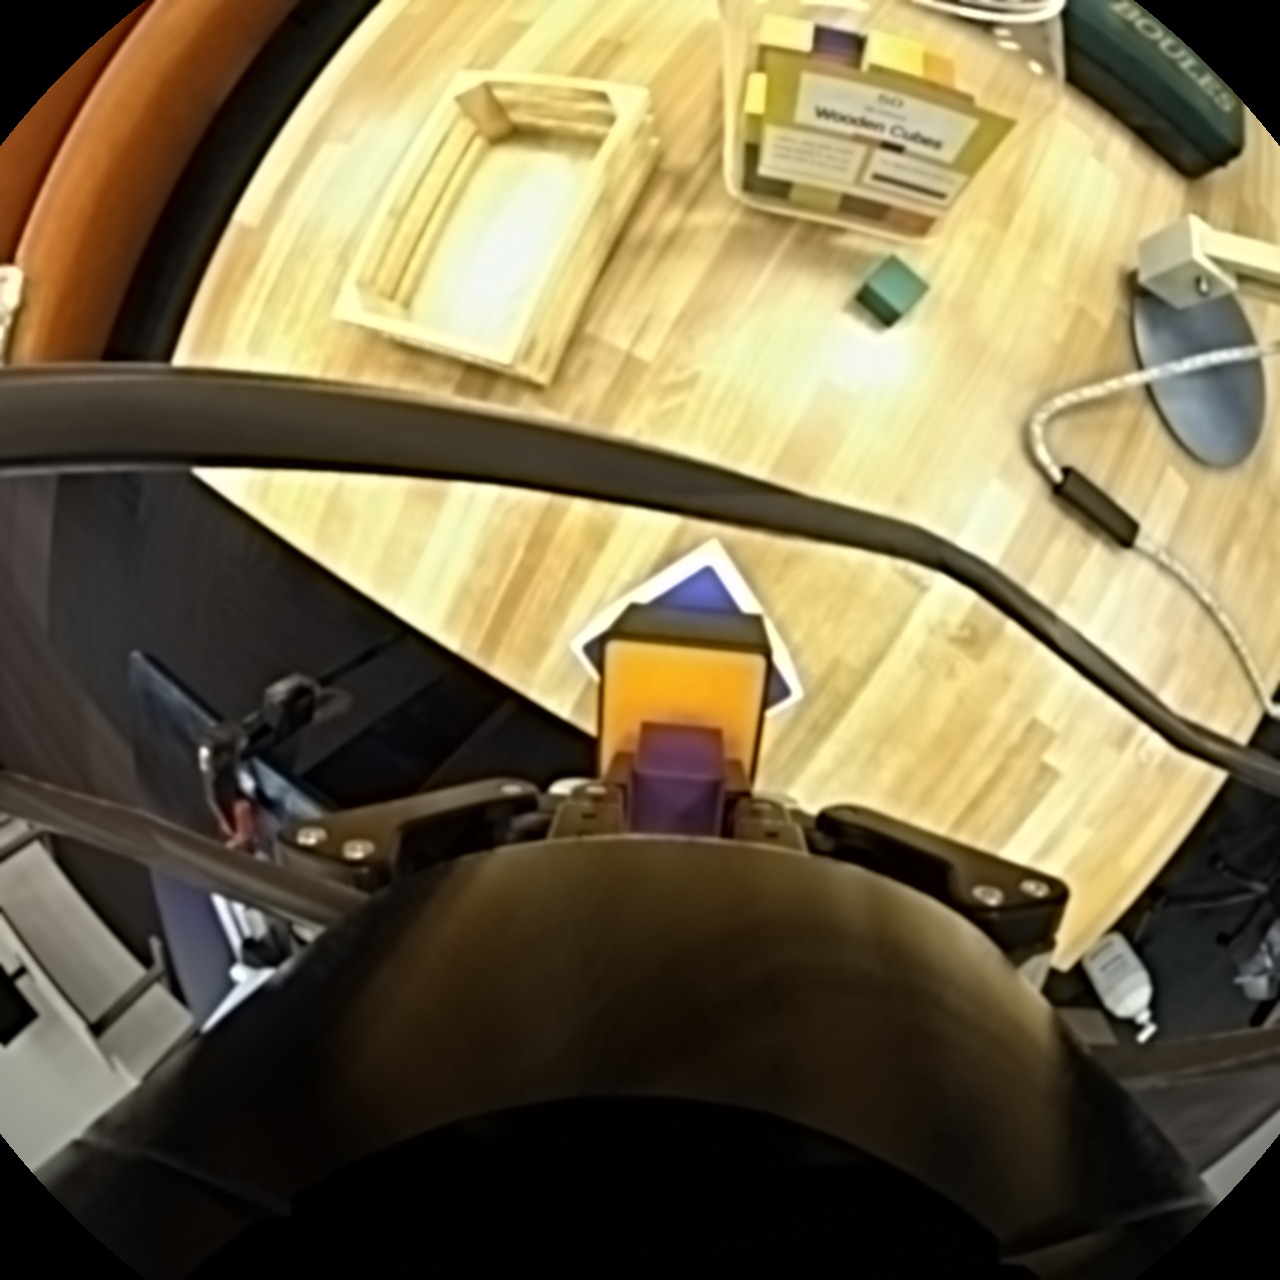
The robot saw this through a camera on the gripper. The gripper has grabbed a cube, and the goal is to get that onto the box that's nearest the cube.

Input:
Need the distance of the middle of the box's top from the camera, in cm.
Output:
17.7 cm
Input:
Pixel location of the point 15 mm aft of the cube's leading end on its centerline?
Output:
(676, 786)
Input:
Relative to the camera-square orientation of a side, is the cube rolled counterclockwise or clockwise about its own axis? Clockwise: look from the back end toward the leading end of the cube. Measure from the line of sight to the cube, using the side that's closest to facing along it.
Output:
Clockwise
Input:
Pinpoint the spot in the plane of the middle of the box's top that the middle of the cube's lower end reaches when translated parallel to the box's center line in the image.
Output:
(679, 748)
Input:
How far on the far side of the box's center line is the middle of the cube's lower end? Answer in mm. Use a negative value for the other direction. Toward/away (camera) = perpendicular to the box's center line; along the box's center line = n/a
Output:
8.9
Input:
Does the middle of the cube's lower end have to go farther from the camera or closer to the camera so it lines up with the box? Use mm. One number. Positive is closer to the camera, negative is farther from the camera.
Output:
8.9
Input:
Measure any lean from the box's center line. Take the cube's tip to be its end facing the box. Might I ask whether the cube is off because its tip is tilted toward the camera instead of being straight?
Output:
Yes
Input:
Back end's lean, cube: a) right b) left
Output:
a
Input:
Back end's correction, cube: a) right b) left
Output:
b
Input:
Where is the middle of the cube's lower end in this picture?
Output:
(677, 756)
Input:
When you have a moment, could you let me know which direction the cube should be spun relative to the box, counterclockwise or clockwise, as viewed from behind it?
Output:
Counterclockwise
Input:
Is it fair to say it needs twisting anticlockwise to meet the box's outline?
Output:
Yes
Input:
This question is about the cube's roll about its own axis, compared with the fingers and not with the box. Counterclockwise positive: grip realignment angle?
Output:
+2°
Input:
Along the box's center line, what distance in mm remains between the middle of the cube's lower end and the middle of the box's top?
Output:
5.9 mm
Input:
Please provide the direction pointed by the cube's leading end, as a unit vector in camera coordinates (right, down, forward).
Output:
[0.08, -0.42, 0.91]
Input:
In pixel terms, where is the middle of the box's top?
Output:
(679, 722)
